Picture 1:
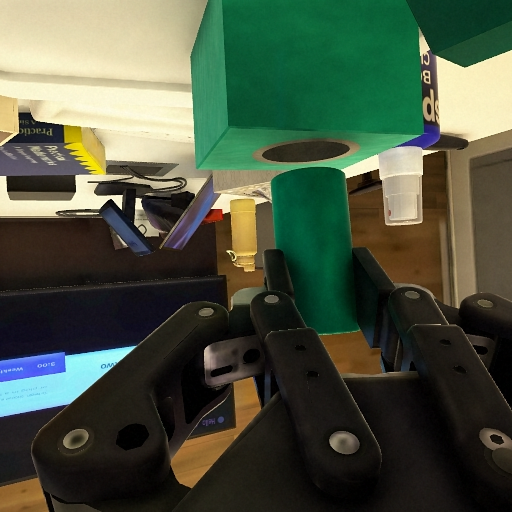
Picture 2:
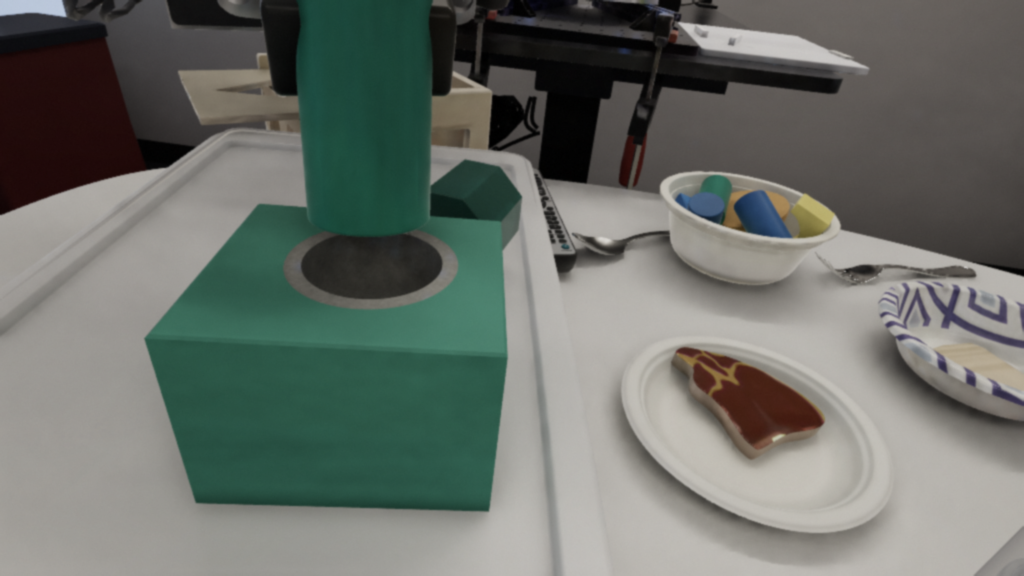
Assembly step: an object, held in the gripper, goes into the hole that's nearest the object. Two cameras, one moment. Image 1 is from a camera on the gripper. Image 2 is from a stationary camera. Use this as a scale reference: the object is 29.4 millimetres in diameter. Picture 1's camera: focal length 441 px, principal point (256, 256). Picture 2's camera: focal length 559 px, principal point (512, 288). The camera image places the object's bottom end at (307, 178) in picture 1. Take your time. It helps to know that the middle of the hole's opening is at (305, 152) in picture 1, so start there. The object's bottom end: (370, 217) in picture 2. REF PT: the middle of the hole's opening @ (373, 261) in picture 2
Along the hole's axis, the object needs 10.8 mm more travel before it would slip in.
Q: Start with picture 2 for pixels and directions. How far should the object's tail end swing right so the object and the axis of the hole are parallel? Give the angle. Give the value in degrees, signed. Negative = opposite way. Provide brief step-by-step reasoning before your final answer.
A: Leading end at (370, 217)
30 mm back along its center line: (366, 90)
If it were straight, that would be at (365, 93)
The difference has a component of 0.8 px right
At about 4.64 px/mm, that's 0.8 / 4.64 = 0.2 mm
Its tail end leans asin(0.2 / 30) = 0° that way
So: 0

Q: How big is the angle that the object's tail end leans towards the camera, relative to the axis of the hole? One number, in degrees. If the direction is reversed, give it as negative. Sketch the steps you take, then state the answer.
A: If it were straight, the object would be seen about 65° from end-on
It's seen about 72° from end-on
Its tail end leans 72 - 65 = 7° away from the camera, so its leading end points towards the camera
So: -7

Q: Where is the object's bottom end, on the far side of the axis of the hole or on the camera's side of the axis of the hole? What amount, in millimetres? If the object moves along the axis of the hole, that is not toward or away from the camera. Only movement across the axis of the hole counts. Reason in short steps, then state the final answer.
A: Picture 2: leading end at (370, 217), hole at (373, 261)
Picture 1: leading end at (307, 178), hole at (305, 152)
Let g be the gap along the axis, d the offset away from picture 2's camera, and s the offset to the right in picture 2
s ≈ -0.4 mm
In picture 2 it looks 10.9 mm out along the axis: 0.87 g + 0.5 d = 10.9
In picture 1 it looks 9.8 mm out along the axis: 0.97 g - 0.22 d + 0.05 s = 9.8
Solving: g = 10.8 mm, d = 3.0 mm
So: Far side, 3.0 mm

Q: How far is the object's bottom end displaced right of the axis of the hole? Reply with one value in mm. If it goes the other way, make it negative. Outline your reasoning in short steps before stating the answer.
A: Leading end at (370, 217), hole at (373, 261)
Gap along the axis ≈ 10.8 mm
Pushed straight in, it lands at (371, 255)
Its miss has a component of 1.6 px left
Scale that way ≈ 4.02 px/mm
Offset = 1.6 / 4.02 = 0.4 mm
So: -0.4
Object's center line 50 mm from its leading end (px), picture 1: (318, 306)
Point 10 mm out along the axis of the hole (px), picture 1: (306, 177)
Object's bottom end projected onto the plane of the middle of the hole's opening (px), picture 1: (306, 151)
